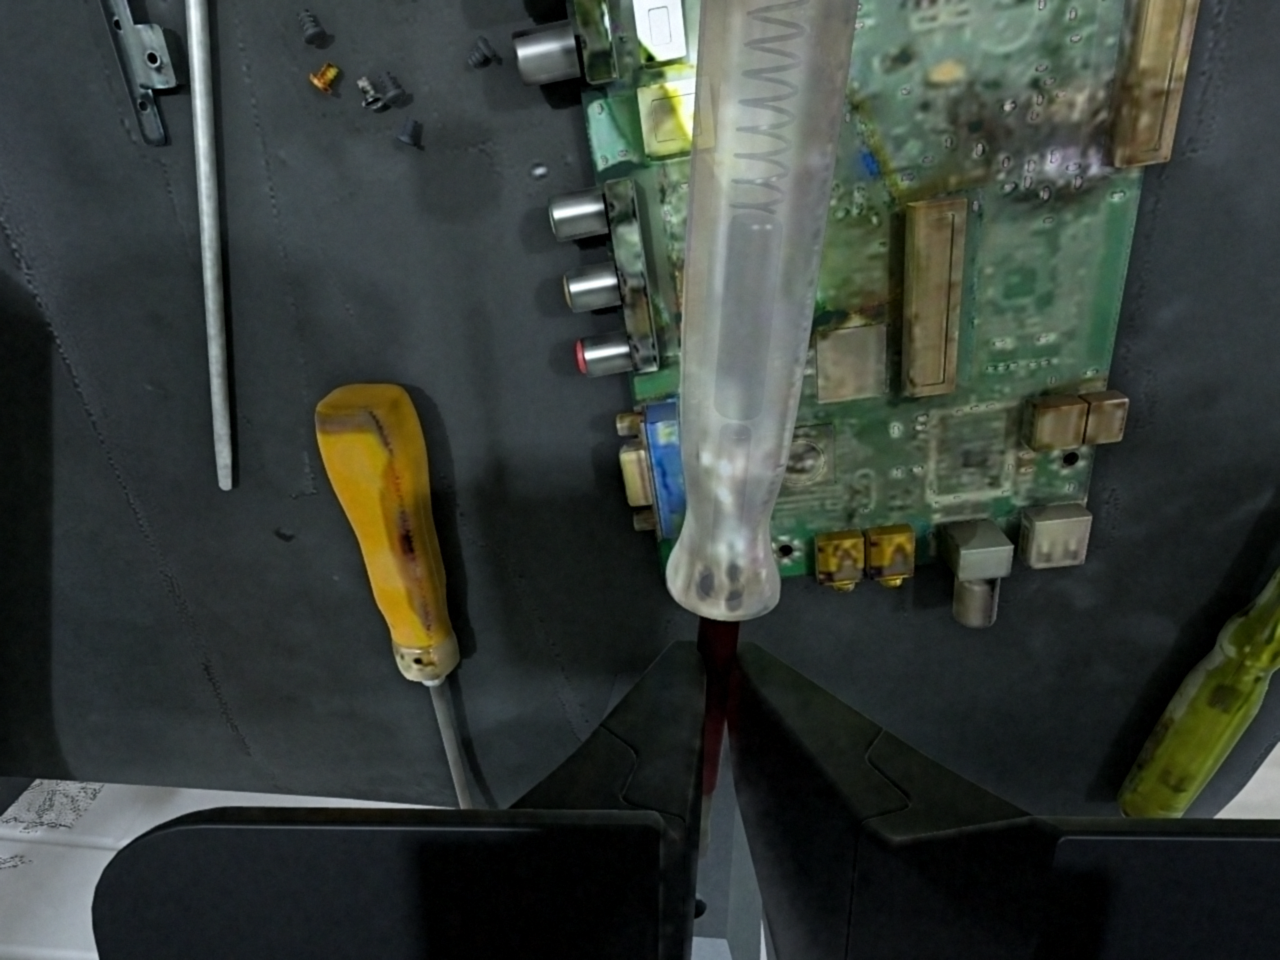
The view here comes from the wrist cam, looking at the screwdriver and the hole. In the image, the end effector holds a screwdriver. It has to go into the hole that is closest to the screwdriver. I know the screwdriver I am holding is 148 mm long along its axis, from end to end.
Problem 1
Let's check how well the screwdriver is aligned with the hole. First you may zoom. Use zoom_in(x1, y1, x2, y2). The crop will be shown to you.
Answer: zoom_in(590, 720, 810, 940)
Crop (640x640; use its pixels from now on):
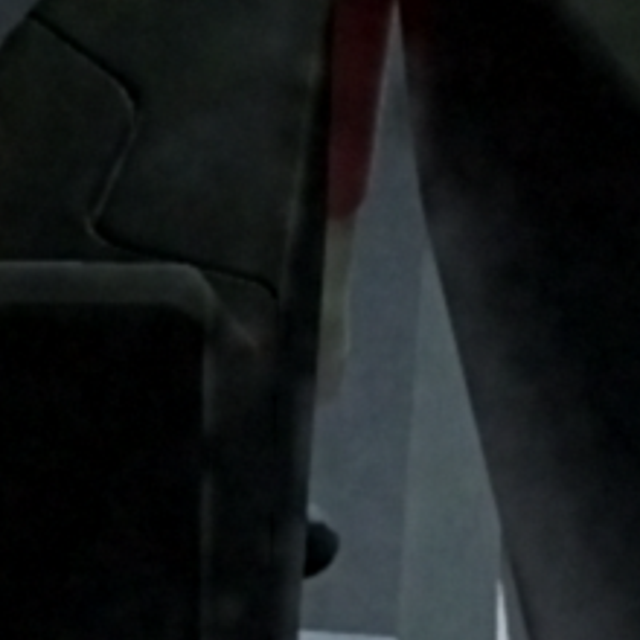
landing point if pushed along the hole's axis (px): (345, 533)
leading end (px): (310, 407)
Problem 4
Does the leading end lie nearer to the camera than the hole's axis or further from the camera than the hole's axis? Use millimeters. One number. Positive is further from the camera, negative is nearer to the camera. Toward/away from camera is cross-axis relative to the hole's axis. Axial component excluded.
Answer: -1
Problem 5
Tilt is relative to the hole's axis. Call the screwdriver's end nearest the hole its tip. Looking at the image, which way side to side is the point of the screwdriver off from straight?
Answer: Left
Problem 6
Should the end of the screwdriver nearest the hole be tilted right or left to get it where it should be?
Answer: right
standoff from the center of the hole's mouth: 14 mm
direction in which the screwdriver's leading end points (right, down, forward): [-0.01, 0.84, 0.54]
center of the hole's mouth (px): (294, 539)
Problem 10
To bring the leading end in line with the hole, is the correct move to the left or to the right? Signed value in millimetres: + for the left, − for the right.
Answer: 3
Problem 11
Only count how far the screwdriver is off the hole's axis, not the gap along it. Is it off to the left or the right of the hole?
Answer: right
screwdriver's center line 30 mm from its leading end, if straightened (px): (220, 81)
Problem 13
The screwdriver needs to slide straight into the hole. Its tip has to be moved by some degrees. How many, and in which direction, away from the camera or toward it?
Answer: 8.0 degrees, toward the camera.
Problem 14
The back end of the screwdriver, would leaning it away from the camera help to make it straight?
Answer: Yes
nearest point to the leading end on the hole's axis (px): (257, 413)
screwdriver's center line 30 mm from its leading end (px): (340, 115)
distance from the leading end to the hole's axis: 3 mm
